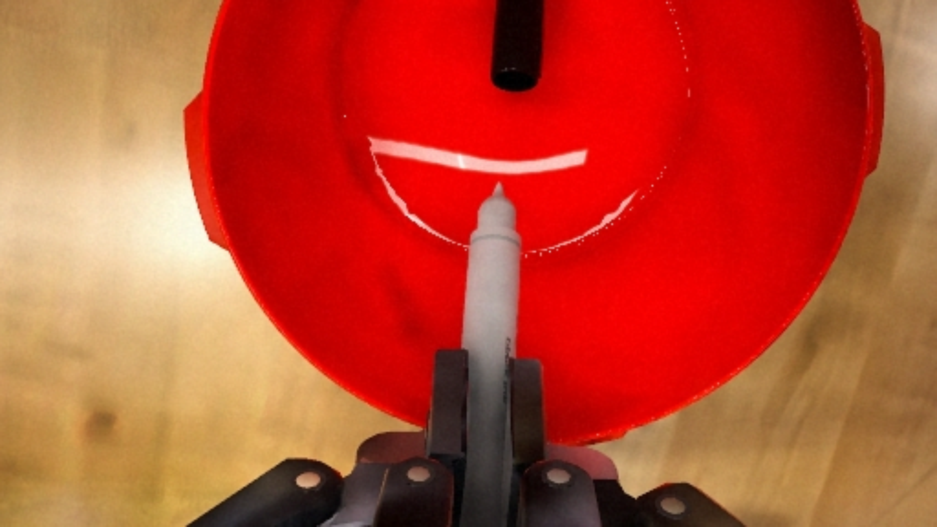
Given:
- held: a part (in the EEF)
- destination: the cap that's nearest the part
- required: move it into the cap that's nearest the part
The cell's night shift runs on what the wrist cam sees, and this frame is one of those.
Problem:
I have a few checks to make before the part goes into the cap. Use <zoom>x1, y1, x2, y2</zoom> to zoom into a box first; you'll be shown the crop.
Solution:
<zoom>350, 30, 680, 360</zoom>
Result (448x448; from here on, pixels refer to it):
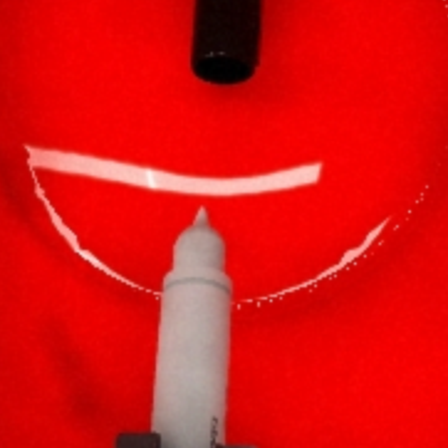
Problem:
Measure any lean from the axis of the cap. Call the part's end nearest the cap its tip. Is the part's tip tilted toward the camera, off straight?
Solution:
No.
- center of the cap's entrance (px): (222, 70)
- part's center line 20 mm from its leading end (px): (196, 309)
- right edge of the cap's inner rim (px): (251, 72)
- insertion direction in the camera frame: [0.07, -0.95, 0.30]
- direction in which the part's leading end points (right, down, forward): [0.07, -0.88, 0.47]
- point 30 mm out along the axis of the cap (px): (212, 224)
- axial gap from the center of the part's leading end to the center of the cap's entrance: 28.0 mm
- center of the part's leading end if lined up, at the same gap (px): (213, 214)
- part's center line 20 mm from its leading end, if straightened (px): (195, 318)
